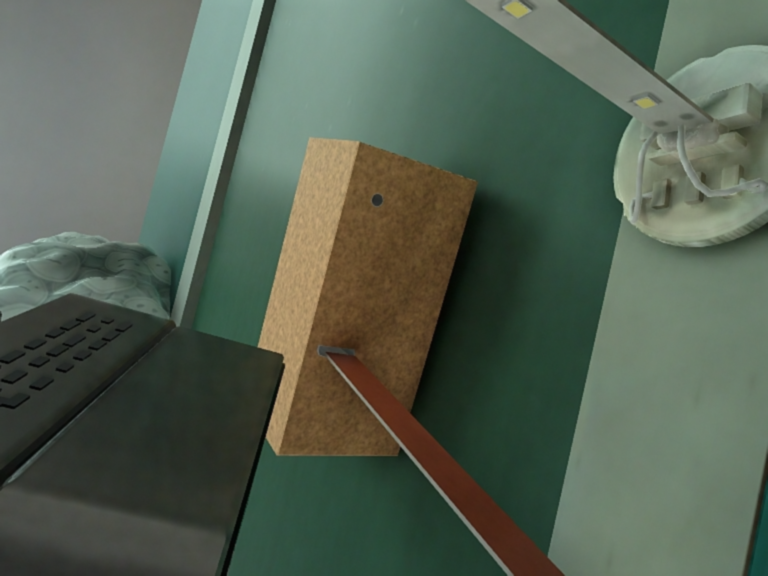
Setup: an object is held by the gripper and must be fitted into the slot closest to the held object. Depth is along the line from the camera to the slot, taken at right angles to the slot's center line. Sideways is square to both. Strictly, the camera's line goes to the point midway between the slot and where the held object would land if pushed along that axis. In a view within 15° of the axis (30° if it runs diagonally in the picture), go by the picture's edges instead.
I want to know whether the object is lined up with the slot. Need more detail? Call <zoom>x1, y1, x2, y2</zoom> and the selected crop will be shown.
<zoom>290, 310, 410, 430</zoom>
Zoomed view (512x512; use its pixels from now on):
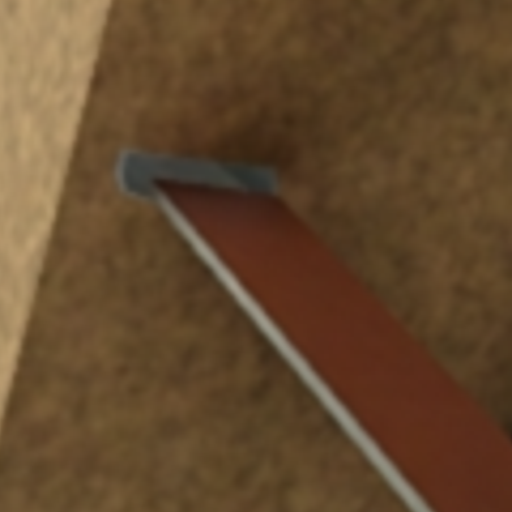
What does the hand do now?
Tilt the object's back end 4 degrees toward the top of the picture, pivoting on its leading end. Shift the object 0.6 mm to the near side. Then push it straight in.
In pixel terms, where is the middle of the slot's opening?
[196, 185]
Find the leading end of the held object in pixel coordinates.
[211, 191]
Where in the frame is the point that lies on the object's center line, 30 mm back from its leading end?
[384, 391]
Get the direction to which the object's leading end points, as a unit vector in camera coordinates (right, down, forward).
[-0.41, -0.29, 0.86]
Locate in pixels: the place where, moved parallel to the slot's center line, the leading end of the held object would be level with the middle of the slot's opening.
[206, 186]
